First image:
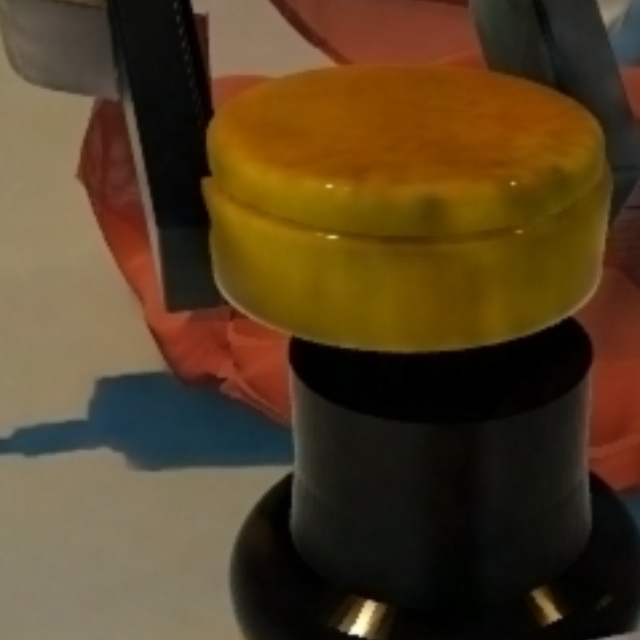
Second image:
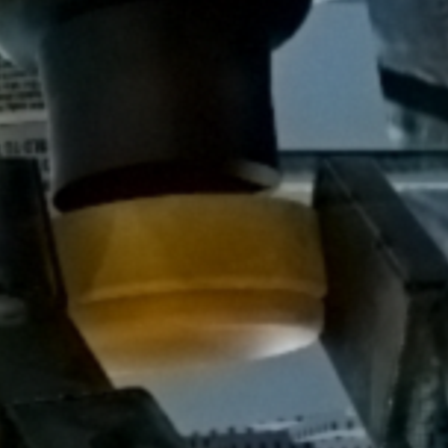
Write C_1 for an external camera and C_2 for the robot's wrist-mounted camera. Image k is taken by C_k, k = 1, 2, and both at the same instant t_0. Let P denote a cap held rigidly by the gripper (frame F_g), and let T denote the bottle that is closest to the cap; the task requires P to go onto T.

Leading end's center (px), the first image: (411, 259)
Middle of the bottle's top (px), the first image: (442, 344)
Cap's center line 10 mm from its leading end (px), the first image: (409, 168)
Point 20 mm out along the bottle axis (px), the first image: (441, 161)
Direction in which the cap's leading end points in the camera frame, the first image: [-0.06, 0.85, 0.52]
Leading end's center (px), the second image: (167, 235)
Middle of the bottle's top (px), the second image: (167, 194)
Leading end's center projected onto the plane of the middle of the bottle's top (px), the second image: (162, 182)
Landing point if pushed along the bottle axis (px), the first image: (412, 321)

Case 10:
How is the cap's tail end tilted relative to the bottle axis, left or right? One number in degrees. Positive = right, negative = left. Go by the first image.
+0.3

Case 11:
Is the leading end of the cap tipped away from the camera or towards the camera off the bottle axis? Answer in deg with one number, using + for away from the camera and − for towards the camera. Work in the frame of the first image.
+0.3

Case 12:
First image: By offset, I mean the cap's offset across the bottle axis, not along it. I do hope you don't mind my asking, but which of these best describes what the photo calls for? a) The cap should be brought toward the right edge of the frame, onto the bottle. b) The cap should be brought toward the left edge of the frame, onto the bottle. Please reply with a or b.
a

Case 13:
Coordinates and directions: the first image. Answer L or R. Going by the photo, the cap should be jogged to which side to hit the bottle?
R

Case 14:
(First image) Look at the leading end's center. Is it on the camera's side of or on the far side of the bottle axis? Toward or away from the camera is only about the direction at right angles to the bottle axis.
Far side

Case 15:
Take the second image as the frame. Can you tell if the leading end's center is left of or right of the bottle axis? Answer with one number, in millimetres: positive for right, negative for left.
0
